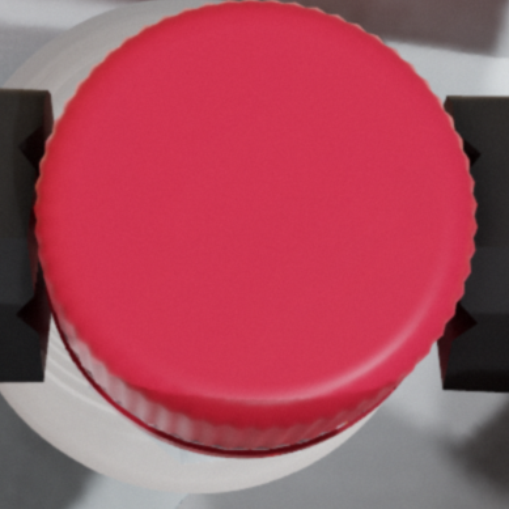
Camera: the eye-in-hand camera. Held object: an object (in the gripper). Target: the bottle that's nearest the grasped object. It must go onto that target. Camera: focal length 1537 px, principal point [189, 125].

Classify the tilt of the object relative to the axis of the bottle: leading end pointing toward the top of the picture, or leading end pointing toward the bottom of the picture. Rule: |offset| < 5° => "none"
Down

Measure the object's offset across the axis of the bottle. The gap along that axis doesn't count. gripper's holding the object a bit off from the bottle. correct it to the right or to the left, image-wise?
to the left

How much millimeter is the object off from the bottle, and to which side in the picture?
1 mm to the right

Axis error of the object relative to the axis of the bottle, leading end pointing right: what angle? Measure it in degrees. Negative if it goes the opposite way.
1

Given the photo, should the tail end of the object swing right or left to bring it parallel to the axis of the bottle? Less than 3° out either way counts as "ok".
ok

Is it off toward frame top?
Yes

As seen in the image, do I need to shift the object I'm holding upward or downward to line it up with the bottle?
downward
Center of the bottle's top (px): [228, 314]
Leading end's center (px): [241, 260]
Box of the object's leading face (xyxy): [46, 75, 435, 458]
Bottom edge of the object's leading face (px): [244, 459]
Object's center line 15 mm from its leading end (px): [252, 220]
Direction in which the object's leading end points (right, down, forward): [-0.02, 0.27, 0.96]
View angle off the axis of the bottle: 9°

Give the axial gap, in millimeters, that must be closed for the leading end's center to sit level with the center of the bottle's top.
Unclear when looking along the axis: about 0 to 14 mm. A look from the side would help.
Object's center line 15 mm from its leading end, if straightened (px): [256, 281]
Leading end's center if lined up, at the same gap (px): [231, 321]
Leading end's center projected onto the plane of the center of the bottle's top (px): [237, 255]
